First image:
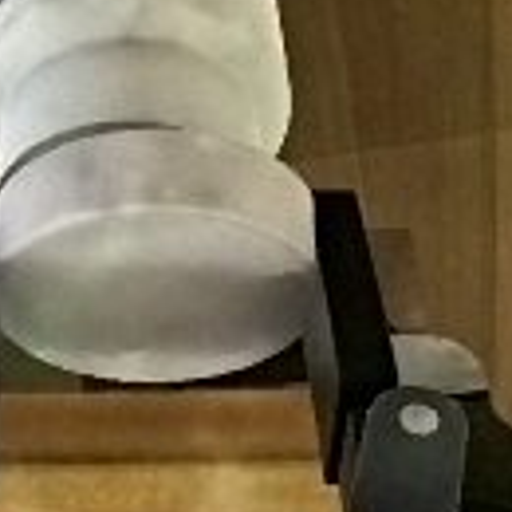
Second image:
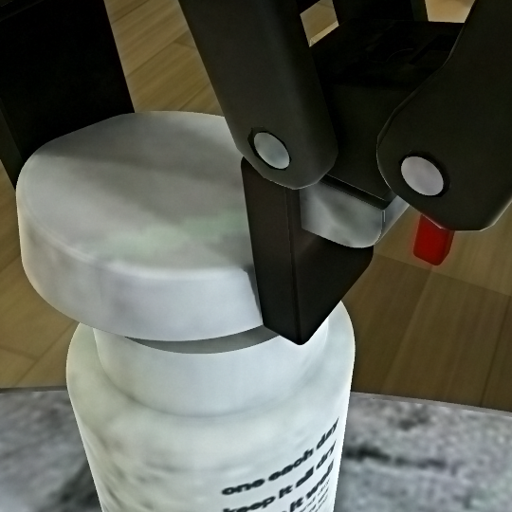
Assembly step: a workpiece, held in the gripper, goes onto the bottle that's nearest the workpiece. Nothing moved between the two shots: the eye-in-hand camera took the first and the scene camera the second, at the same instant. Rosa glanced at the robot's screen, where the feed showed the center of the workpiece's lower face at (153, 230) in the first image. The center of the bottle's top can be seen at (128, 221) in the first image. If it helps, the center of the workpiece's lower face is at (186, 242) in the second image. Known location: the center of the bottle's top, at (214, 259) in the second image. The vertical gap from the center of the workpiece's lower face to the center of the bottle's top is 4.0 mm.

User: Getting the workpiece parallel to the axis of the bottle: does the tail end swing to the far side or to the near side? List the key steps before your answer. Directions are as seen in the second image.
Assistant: Leading end at (186, 242)
10 mm back along its center line: (188, 194)
If it were straight, that would be at (182, 197)
The difference has a component of 3.6 px to the far side
At about 4.0 px/mm, that's 3.6 / 4.0 = 0.9 mm
Its tail end leans asin(0.9 / 10) = 5° that way, so its leading end points to the near side
So: Near side
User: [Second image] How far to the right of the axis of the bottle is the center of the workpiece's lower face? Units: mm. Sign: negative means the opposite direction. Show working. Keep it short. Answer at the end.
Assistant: Leading end at (186, 242), bottle at (214, 259)
Gap along the axis ≈ 4.0 mm
Pushed straight on, it lands at (187, 259)
Its miss has a component of 26.9 px left
Scale that way ≈ 6.19 px/mm
Offset = 26.9 / 6.19 = 4.3 mm
So: -4.3
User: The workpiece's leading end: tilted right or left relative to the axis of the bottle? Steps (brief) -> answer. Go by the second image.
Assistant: Leading end at (186, 242)
10 mm back along its center line: (188, 194)
If it were straight, that would be at (182, 197)
The difference has a component of 6.5 px right
At about 6.7 px/mm, that's 6.5 / 6.7 = 1.0 mm
Its tail end leans asin(1.0 / 10) = 6° that way, so its leading end points left
So: Left
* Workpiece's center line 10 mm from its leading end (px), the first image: (154, 290)
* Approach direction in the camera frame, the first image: [0.02, -0.72, 0.69]
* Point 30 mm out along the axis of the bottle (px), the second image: (207, 117)
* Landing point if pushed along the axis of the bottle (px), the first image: (153, 209)
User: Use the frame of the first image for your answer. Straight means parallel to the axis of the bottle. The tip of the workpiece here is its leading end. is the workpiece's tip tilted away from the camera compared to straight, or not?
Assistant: no
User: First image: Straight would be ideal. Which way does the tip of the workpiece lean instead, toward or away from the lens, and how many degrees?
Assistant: Toward the lens, 8°
